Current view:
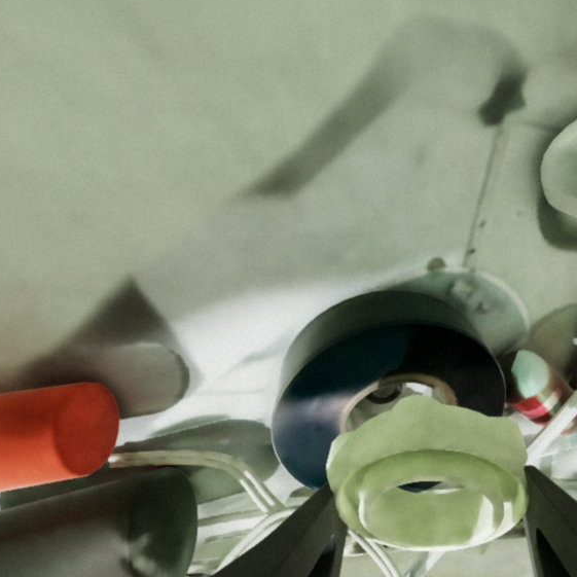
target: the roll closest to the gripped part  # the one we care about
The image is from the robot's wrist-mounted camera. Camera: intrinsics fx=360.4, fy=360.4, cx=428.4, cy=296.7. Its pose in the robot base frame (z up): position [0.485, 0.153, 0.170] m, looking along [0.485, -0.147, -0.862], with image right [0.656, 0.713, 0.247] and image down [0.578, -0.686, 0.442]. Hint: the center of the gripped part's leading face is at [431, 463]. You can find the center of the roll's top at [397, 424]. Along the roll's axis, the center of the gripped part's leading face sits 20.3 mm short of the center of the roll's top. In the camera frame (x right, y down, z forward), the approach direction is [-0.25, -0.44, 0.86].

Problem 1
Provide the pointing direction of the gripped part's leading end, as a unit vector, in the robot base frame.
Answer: [0.10, 0.24, -0.97]
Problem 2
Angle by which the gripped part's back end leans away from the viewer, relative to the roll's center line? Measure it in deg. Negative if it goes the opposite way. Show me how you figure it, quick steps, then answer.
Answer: If it were straight, the gripped part would be seen about 53° from end-on
It's seen about 57° from end-on
Its back end leans 57 - 53 = 4° away from the viewer, so its leading end points toward the viewer
=> 4
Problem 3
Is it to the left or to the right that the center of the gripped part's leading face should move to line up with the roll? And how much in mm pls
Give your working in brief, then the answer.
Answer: Leading end at [431, 463], roll at [397, 424]
Gap along the axis ≈ 20.3 mm
Pushed straight on, it lands at [415, 410]
Its miss has a component of 20.5 px to the right
Scale that way ≈ 3.1 px/mm
Offset = 20.5 / 3.1 = 6.6 mm
=> left, 6.6 mm
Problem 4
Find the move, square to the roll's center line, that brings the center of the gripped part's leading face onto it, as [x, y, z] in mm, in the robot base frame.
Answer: [-0.8, -7.4, 0.0]
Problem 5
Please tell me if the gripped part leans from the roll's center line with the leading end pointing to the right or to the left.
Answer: right
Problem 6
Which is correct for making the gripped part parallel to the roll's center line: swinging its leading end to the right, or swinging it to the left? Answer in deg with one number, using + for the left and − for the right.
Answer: 15
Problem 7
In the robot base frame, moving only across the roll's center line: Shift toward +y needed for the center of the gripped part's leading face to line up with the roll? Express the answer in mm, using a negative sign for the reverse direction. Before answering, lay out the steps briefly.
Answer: Move to the right ≈ -6.6 mm, along [0.55, 0.83, 0.00]
Move away from the viewer ≈ 3.4 mm, along [0.83, -0.55, 0.00]
y: -6.6 × 0.83 + 3.4 × -0.55 = -7.3 mm
=> -7.3
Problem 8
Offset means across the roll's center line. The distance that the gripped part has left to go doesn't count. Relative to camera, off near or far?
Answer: Near
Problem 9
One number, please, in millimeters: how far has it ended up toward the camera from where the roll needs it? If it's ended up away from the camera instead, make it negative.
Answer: +3.4 mm
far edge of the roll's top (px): [417, 494]
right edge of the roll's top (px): [507, 389]
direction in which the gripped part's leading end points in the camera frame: [0.00, -0.53, 0.85]
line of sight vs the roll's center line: 47°
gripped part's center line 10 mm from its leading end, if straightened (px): [441, 496]
